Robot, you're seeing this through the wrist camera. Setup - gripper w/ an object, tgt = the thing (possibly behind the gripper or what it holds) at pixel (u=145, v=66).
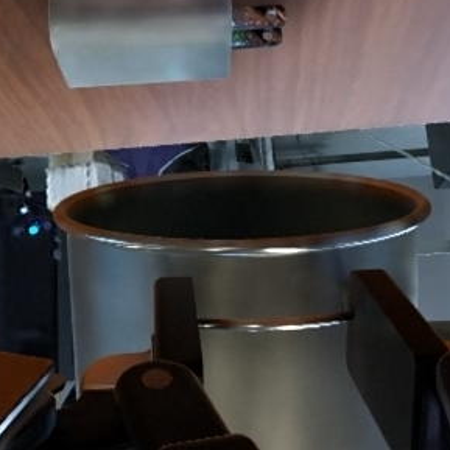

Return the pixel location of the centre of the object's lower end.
[237, 197]
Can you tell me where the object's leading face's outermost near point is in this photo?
[250, 240]
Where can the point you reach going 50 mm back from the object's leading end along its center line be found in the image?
[242, 380]
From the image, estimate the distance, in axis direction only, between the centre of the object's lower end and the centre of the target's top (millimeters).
38.7 mm
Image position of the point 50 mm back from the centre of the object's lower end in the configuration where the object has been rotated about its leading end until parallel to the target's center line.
[252, 396]
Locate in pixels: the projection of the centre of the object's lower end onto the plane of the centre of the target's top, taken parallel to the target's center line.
[227, 60]
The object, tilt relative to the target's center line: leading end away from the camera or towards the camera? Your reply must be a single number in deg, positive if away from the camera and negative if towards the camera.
-24
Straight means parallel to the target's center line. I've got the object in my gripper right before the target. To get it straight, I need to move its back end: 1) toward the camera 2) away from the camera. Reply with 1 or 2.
1
